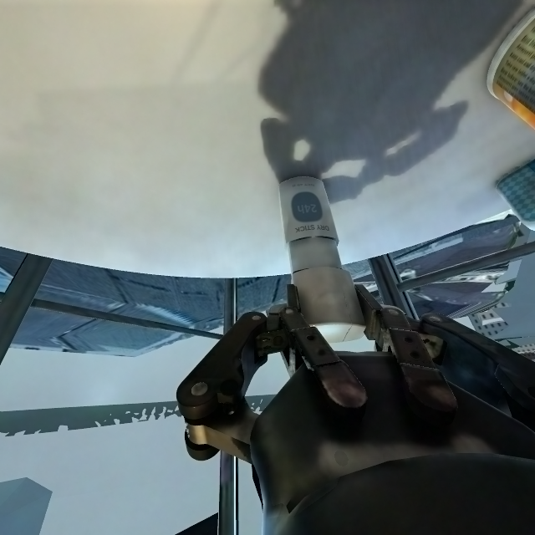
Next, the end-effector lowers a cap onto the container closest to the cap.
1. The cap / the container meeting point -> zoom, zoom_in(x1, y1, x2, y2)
zoom_in(260, 260, 360, 360)
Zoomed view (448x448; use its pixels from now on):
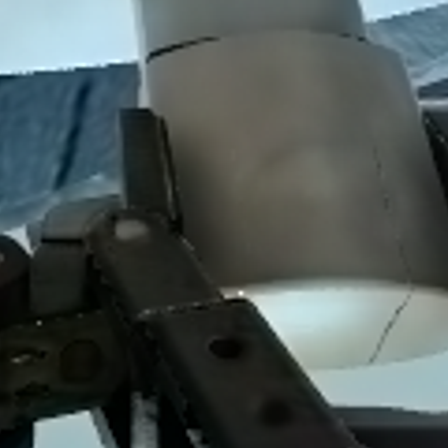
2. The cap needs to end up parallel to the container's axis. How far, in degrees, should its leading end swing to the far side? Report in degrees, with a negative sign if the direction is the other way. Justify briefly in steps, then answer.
If it were straight, the cap would be seen about 65° from end-on
It's seen about 53° from end-on
Its back end leans 65 - 53 = 12° to the near side, so its leading end points to the far side
So: -12
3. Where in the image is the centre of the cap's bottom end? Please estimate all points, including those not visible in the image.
(268, 86)
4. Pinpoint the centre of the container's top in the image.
(254, 67)
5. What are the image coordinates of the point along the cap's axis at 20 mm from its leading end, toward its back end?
(286, 183)
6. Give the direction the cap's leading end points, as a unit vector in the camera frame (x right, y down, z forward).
[0.01, -0.75, 0.66]
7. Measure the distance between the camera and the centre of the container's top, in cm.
18.1 cm
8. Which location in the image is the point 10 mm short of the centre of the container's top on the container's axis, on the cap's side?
(263, 118)
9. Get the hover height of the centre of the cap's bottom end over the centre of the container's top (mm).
4.1
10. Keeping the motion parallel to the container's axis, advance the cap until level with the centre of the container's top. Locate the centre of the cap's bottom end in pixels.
(264, 66)
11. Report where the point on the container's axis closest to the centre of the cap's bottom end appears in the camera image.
(258, 88)
